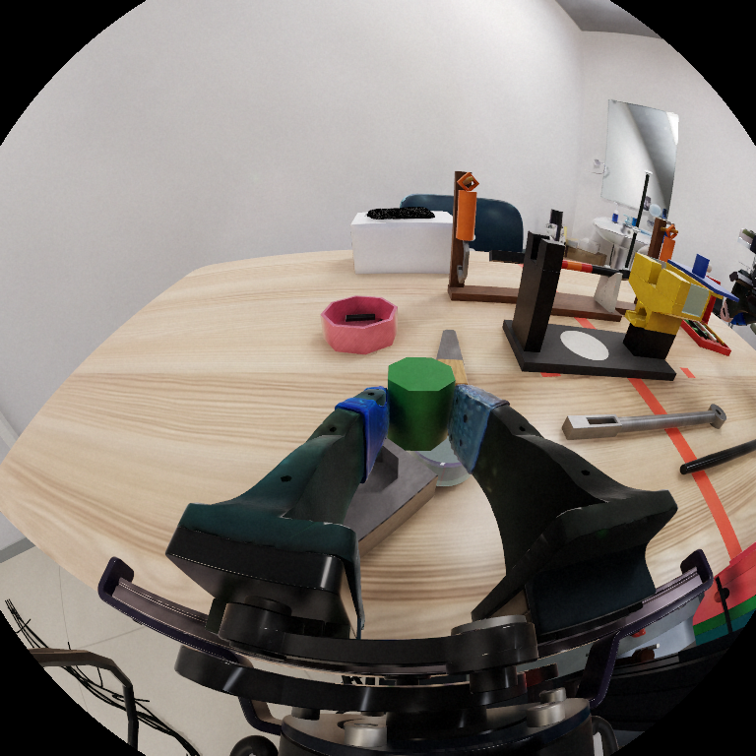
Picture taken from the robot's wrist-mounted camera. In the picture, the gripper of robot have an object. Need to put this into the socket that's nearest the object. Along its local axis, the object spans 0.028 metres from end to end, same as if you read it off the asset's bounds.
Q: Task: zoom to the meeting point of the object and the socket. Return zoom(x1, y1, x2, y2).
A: zoom(230, 280, 510, 560)
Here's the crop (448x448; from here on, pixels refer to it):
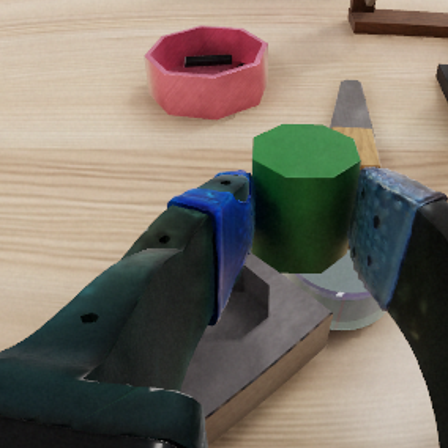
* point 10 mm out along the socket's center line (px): (220, 280)
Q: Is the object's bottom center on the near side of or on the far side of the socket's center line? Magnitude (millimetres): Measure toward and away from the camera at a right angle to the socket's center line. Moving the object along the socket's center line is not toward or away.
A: near side, 2.6 mm
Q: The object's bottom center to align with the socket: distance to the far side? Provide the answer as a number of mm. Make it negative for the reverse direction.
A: +2.6
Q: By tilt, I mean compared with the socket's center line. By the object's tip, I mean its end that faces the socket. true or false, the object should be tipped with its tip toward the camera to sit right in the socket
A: false
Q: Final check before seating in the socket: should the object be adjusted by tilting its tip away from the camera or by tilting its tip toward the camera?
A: It should be adjusted by tilting its tip 7° away from the camera.
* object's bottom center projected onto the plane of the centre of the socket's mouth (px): (292, 306)
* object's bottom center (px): (298, 241)
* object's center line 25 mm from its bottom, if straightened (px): (304, 166)
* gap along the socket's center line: 29.8 mm
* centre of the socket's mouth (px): (221, 299)
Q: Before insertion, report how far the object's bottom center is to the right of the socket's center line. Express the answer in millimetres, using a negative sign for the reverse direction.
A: +21.5
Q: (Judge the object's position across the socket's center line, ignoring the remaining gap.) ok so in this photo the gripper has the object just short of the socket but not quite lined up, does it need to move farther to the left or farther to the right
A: farther to the left
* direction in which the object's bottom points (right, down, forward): [0.01, 0.85, 0.52]
